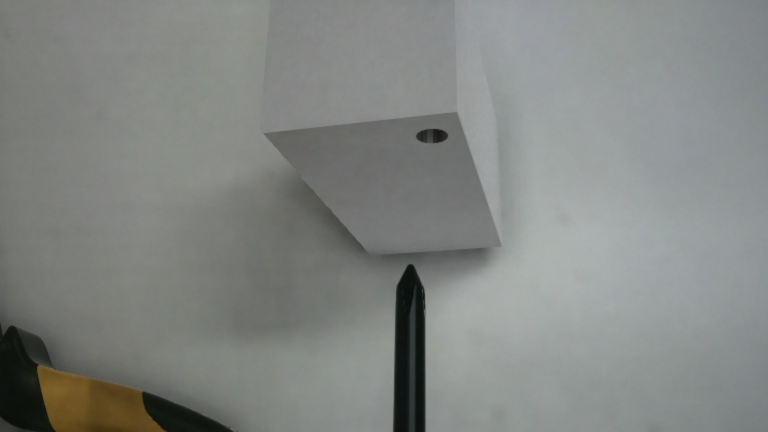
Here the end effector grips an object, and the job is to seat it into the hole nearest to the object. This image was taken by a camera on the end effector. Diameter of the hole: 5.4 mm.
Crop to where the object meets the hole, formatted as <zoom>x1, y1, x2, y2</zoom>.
<zoom>230, 42, 620, 432</zoom>
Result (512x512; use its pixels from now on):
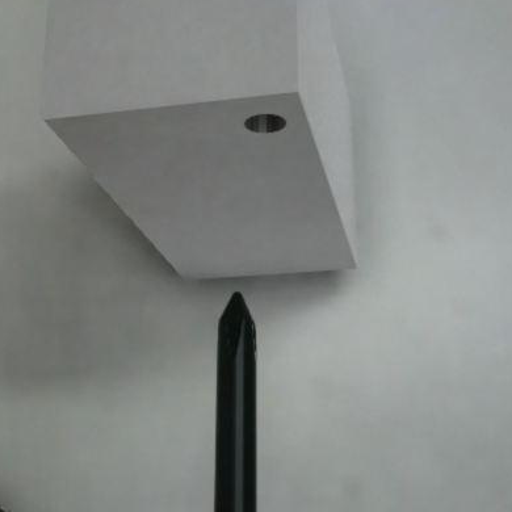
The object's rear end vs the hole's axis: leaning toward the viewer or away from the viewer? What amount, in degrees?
5 degrees toward
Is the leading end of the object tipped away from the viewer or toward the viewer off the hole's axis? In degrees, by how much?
5 degrees away
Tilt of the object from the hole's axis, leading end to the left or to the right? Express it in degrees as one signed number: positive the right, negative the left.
1
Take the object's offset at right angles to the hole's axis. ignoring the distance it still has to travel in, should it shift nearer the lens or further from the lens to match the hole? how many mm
further from the lens, 2.2 mm
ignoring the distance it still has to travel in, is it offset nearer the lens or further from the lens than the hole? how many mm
nearer the lens, 2.2 mm
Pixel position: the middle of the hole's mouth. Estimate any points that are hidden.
[265, 123]
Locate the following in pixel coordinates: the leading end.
[237, 292]
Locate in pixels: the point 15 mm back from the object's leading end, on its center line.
[235, 418]
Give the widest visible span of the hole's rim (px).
42
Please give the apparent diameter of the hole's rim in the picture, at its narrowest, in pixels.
19
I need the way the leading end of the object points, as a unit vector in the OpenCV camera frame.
[0.03, -0.90, 0.43]
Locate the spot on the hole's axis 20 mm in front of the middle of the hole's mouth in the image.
[267, 272]
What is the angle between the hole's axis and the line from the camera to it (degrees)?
63
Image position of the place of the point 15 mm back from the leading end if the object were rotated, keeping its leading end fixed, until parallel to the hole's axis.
[237, 420]
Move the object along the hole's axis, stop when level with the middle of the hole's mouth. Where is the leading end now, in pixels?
[237, 116]
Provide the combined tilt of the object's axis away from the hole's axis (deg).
5
